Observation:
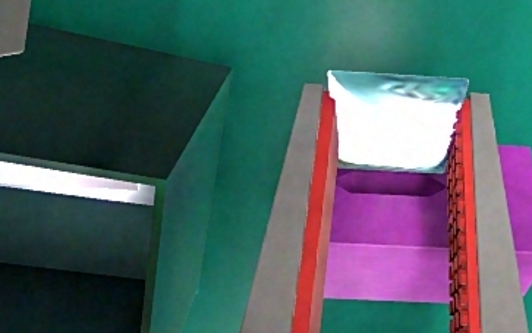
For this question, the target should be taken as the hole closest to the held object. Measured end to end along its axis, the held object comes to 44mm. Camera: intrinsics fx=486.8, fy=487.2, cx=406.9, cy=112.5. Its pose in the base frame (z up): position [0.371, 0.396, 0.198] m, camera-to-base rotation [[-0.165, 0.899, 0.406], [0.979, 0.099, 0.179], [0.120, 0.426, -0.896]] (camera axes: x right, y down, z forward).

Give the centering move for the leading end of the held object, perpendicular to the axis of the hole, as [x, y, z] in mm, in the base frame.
[1.6, -0.4, 3.6]
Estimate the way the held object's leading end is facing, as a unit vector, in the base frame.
[0.86, 0.14, -0.49]
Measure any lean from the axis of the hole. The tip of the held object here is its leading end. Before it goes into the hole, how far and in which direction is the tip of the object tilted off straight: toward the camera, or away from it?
6° away from the camera
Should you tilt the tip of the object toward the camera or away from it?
toward
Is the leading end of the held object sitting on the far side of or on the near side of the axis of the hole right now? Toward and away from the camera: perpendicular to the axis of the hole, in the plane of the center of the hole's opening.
far side
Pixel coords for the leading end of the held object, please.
(391, 170)
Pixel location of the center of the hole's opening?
(389, 184)
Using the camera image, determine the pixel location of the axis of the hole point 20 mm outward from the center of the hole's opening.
(393, 142)
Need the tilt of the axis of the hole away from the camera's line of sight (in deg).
33
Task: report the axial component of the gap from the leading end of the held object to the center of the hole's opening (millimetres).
2
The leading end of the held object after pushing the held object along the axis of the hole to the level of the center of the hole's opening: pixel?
(390, 172)
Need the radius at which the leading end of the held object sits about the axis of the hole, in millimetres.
4
